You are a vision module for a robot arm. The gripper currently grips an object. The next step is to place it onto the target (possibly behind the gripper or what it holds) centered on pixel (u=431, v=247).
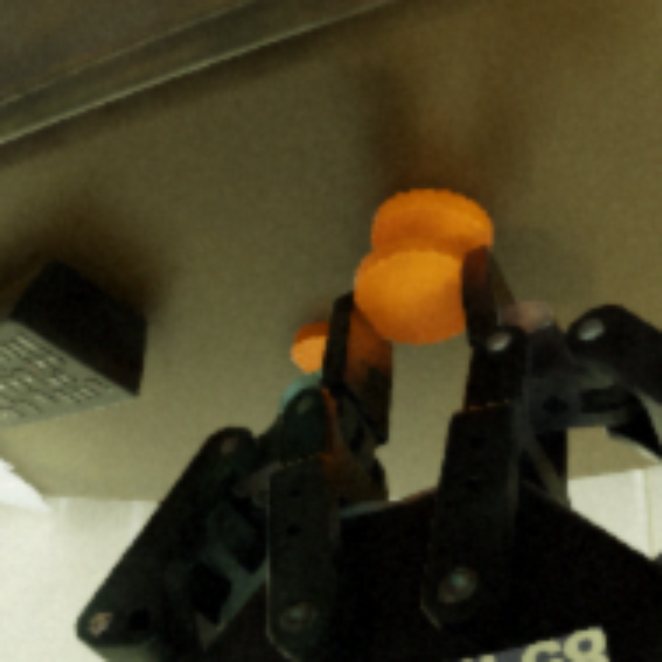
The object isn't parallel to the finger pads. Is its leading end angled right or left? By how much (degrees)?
Hard to tell from this view: probably between 12 deg left and 20 deg right. I'd look again from closer, or from another side.

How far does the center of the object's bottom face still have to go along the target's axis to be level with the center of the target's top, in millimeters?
12 mm

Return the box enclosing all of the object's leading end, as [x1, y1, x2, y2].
[355, 234, 480, 327]

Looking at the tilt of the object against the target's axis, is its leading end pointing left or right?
Left

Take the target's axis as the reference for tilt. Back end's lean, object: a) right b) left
a

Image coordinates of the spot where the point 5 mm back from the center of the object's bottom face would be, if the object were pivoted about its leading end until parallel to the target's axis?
(416, 299)

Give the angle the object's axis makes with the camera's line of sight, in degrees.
42

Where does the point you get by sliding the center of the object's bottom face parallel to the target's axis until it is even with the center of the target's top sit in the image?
(421, 245)

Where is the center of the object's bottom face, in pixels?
(417, 283)

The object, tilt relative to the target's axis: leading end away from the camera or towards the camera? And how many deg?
14 deg away
